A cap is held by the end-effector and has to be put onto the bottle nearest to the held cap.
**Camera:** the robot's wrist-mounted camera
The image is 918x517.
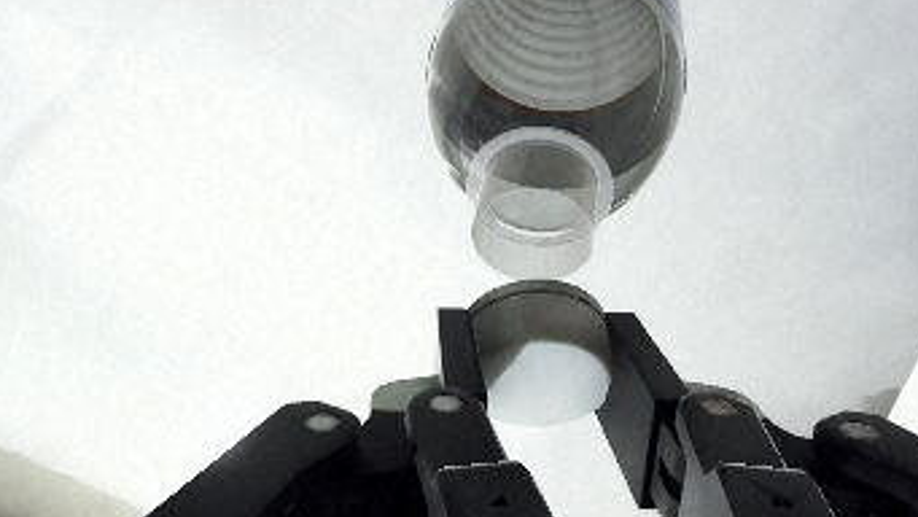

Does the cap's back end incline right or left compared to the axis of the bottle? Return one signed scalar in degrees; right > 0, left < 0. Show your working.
Leading end at [532, 330]
10 mm back along its center line: [536, 368]
If it were straight, that would be at [528, 367]
The difference has a component of 8.8 px right
At about 5.1 px/mm, that's 8.8 / 5.1 = 1.7 mm
Its back end leans asin(1.7 / 10) = 10° that way, so its leading end points left
Answer: 10
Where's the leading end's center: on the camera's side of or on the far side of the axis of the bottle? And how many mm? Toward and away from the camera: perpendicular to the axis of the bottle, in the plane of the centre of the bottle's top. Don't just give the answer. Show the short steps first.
Leading end at [532, 330], bottle at [538, 192]
Gap along the axis ≈ 27.1 mm
Pushed straight on, it lands at [543, 245]
Its miss has a component of 51.6 px away from the camera
Scale that way ≈ 3.45 px/mm
Offset = 51.6 / 3.45 = 15.0 mm
Answer: Far side, 15.0 mm
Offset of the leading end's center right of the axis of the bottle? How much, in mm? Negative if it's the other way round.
2.6
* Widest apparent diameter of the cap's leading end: 148 px
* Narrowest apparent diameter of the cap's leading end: 99 px
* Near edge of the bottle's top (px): [545, 130]
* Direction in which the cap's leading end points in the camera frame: [0.02, -0.68, 0.73]
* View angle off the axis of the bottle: 38°
